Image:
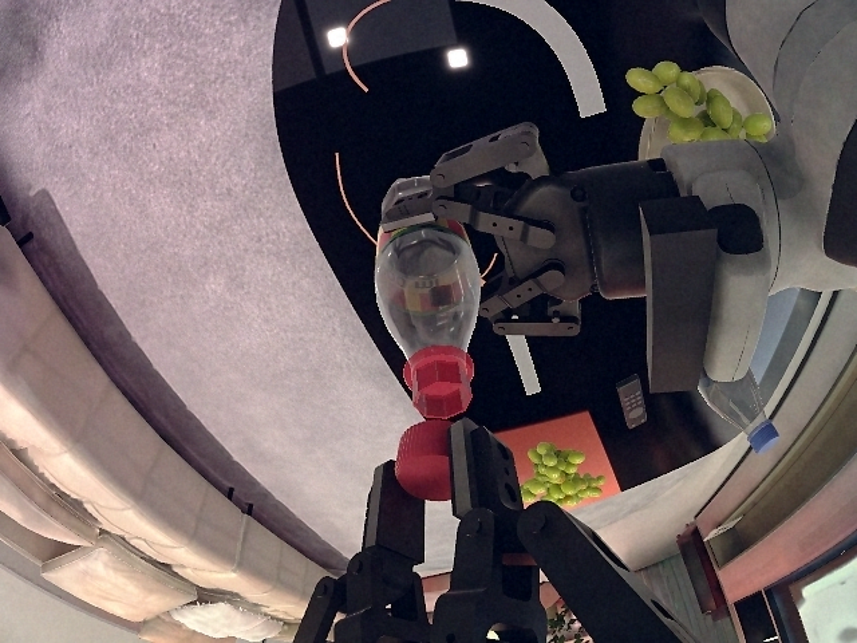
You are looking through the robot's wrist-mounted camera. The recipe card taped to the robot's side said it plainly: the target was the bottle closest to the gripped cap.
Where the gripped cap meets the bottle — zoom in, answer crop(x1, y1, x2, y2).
crop(320, 360, 480, 520)
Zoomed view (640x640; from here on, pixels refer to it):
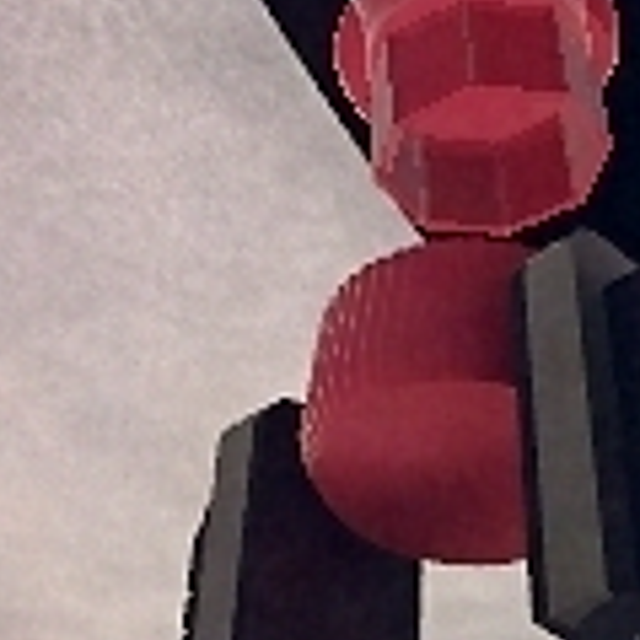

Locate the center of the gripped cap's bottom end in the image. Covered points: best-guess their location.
(475, 352)

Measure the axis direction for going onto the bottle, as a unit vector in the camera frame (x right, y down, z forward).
[-0.07, -0.61, 0.79]

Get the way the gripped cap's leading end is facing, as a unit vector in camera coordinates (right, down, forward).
[0.07, -0.47, 0.88]

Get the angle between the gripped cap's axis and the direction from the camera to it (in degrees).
46.7 deg

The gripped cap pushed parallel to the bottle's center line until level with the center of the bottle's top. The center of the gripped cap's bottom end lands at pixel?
(456, 187)

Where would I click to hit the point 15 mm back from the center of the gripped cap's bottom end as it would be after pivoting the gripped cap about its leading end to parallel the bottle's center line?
(490, 487)

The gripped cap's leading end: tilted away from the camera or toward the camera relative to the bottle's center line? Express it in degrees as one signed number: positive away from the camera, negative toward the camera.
10.6

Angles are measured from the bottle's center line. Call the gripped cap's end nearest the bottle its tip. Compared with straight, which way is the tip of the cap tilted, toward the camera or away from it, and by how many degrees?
Away from the camera, 10.6°

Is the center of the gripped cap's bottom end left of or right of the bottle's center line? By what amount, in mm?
Left, 4.0 mm

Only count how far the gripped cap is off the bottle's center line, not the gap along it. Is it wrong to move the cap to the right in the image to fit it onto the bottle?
No

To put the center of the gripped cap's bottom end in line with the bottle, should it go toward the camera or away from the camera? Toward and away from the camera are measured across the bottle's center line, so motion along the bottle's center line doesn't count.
Toward
